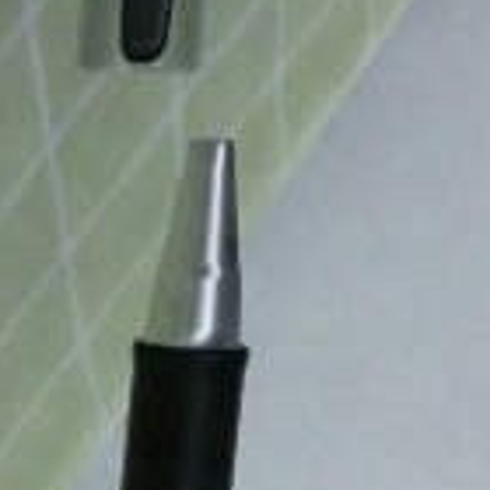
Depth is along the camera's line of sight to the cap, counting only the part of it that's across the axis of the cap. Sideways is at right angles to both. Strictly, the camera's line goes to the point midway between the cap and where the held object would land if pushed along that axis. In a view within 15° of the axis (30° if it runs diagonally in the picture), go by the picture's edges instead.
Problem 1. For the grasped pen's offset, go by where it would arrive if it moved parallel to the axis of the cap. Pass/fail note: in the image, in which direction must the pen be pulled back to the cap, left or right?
Left
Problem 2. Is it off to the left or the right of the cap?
right
